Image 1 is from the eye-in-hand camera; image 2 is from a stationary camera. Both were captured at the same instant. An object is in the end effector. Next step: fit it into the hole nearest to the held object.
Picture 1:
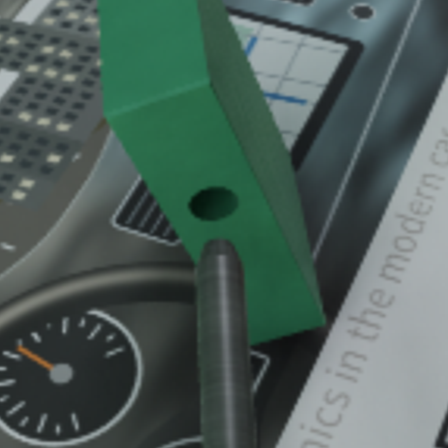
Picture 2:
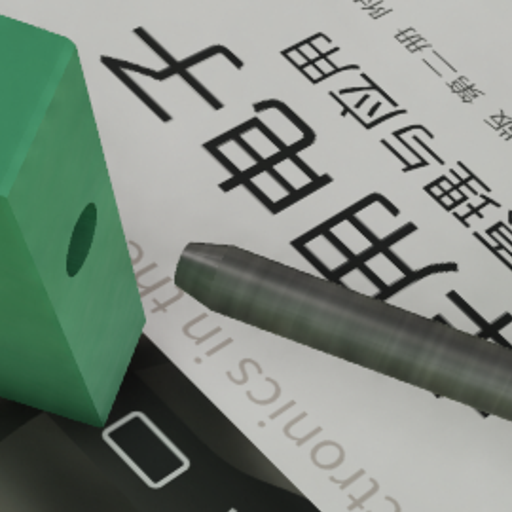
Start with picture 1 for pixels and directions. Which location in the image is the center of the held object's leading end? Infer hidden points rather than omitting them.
(218, 248)
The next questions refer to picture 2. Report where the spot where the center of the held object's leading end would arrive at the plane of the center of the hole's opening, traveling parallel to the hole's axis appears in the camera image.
(79, 229)
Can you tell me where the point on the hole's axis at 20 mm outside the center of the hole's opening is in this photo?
(305, 313)
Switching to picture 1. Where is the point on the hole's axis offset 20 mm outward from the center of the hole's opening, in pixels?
(231, 325)
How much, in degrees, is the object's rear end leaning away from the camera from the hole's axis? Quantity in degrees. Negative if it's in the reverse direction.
-1
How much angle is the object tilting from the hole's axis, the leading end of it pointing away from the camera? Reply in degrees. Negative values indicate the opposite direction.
1
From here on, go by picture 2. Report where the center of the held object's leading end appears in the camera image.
(183, 263)
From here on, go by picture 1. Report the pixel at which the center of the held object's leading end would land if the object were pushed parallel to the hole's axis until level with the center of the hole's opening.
(211, 196)
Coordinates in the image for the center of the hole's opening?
(213, 204)
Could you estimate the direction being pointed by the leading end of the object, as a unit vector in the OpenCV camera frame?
[-0.04, -0.83, 0.56]
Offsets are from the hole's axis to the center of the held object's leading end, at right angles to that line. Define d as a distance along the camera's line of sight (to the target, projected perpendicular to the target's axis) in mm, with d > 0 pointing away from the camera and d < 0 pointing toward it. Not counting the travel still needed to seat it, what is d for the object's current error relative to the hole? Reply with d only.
-1.7
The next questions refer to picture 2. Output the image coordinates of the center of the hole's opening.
(81, 239)
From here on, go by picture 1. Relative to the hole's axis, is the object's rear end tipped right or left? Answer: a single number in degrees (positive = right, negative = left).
-4
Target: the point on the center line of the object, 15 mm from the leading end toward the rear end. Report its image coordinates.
(224, 345)
